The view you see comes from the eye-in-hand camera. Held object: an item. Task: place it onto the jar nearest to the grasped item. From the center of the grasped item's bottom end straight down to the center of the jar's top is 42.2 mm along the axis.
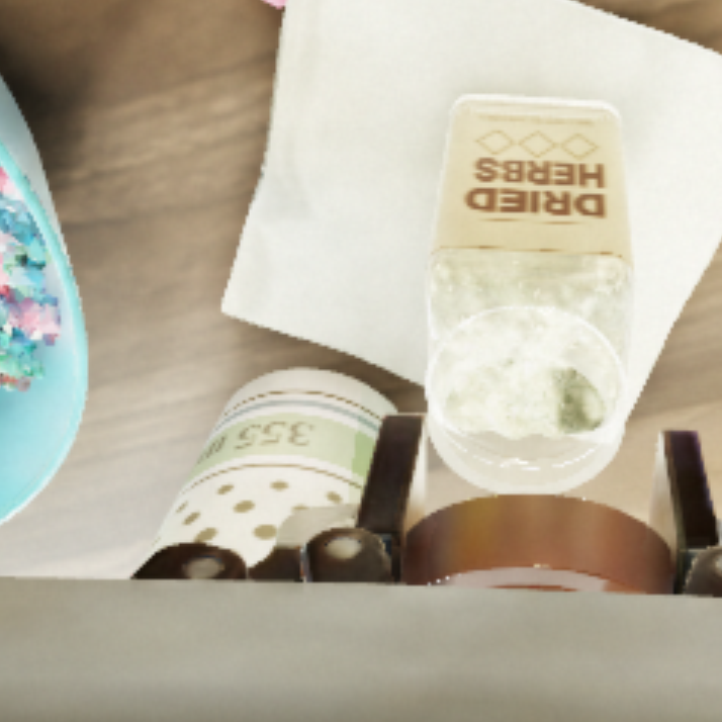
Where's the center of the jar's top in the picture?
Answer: (526, 424)

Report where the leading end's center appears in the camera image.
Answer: (537, 565)

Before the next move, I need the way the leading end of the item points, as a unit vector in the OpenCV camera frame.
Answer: [0.01, -0.86, 0.51]

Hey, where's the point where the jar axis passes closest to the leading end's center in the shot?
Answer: (521, 583)

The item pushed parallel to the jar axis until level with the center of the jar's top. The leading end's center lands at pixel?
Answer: (540, 406)

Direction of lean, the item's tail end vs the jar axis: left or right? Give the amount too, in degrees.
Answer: left, 1.5°

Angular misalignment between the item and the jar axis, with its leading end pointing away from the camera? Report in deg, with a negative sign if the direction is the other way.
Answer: -15.4

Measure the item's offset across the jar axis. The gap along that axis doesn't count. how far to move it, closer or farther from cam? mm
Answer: farther, 4.3 mm

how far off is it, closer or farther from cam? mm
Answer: closer, 4.3 mm

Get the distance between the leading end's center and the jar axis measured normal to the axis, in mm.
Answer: 5.0 mm
